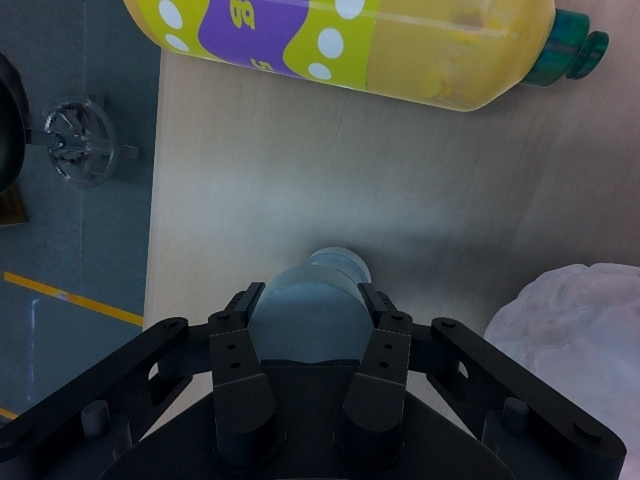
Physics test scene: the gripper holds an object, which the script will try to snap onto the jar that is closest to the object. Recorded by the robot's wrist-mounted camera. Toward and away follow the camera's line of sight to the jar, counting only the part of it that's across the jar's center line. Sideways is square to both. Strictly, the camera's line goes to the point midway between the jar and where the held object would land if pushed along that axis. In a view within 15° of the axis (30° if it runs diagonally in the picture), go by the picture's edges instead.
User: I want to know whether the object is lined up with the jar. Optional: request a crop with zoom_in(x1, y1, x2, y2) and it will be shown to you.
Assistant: zoom_in(230, 190, 420, 380)
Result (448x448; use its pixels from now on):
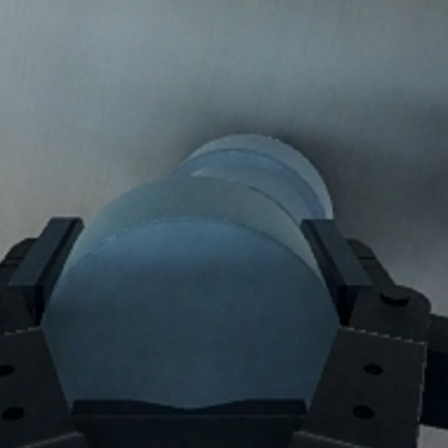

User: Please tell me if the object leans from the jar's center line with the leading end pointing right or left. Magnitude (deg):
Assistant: Left, 13 degrees

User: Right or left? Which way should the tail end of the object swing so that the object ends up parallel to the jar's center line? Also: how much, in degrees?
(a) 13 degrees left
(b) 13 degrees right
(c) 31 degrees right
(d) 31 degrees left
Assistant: a

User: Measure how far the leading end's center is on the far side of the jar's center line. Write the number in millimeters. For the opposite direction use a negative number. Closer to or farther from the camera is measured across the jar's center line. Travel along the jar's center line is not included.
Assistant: -5.0

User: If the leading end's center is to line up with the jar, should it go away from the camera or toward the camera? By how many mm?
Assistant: Away, 5.0 mm
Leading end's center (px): [191, 298]
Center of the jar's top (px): [224, 262]
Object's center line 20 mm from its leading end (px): [191, 353]
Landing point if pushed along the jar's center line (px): [223, 241]
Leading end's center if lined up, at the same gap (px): [192, 324]
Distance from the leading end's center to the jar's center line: 5.7 mm
